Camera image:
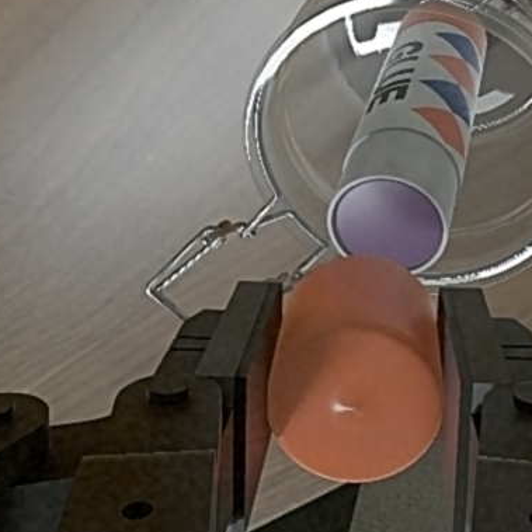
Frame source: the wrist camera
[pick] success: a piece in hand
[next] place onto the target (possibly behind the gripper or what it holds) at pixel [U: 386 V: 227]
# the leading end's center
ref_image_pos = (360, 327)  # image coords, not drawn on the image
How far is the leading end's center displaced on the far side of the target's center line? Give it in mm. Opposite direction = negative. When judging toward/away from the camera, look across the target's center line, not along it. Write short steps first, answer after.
Leading end at (360, 327), target at (386, 227)
Gap along the axis ≈ 30.5 mm
Pushed straight on, it lands at (389, 227)
Its miss has a component of 1.1 px nearer to the camera
Scale that way ≈ 4.01 px/mm
Offset = 1.1 / 4.01 = 0.3 mm
Answer: -0.3
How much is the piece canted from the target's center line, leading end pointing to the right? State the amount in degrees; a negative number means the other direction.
-6
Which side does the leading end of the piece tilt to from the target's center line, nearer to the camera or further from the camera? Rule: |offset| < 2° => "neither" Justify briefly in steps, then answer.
Leading end at (360, 327)
20 mm back along its center line: (356, 389)
If it were straight, that would be at (335, 413)
The difference has a component of 24.6 px nearer to the camera
At about 4.71 px/mm, that's 24.6 / 4.71 = 5.2 mm
Its rear end leans asin(5.2 / 20) = 15° that way, so its leading end points further from the camera
Answer: Further
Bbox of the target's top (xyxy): [326, 175, 448, 277]
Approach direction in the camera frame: [0.15, -0.44, 0.88]
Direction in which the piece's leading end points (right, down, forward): [-0.02, -0.23, 0.97]
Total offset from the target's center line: 0.5 mm
